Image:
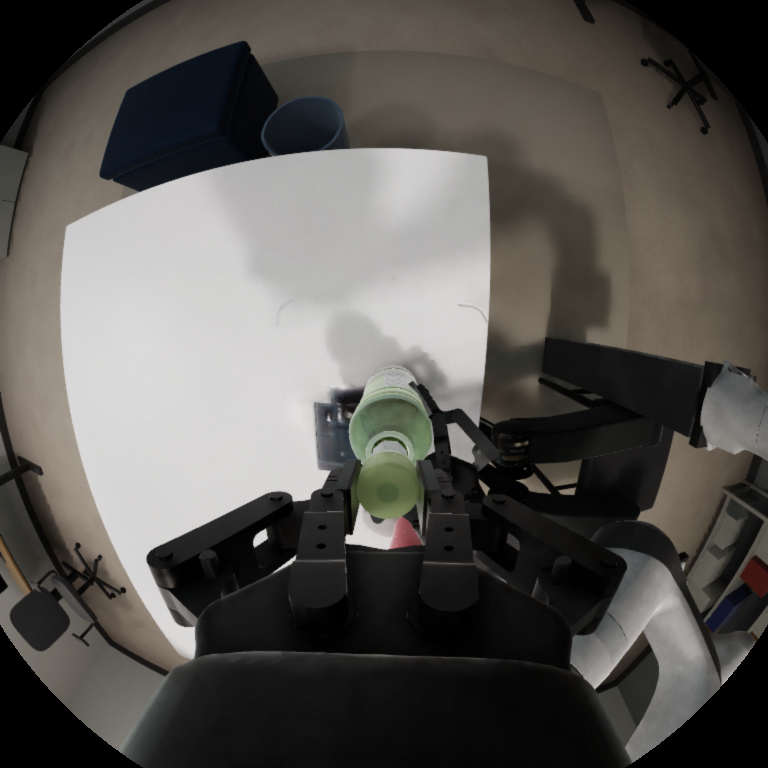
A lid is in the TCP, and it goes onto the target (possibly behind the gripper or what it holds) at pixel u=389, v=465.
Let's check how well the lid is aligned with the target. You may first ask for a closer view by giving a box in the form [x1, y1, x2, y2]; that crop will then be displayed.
[310, 380, 450, 520]
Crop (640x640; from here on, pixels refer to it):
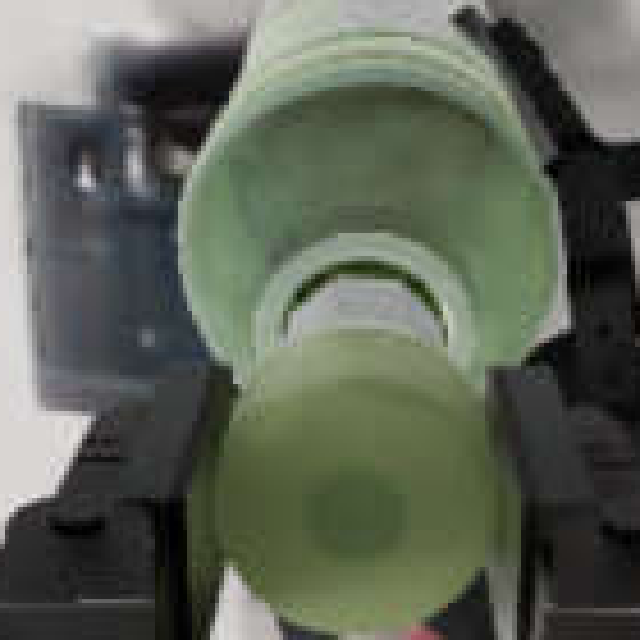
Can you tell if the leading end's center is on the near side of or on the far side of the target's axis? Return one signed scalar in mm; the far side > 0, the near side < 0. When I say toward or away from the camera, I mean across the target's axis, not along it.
-11.5
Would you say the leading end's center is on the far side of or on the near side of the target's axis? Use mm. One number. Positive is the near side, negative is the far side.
11.5
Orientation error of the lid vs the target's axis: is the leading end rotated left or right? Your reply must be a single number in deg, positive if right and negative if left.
0
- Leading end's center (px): [358, 450]
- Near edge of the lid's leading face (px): [363, 325]
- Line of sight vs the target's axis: 27°
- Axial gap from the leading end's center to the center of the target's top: 36.8 mm
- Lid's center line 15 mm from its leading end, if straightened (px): [355, 521]
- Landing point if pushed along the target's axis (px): [364, 317]
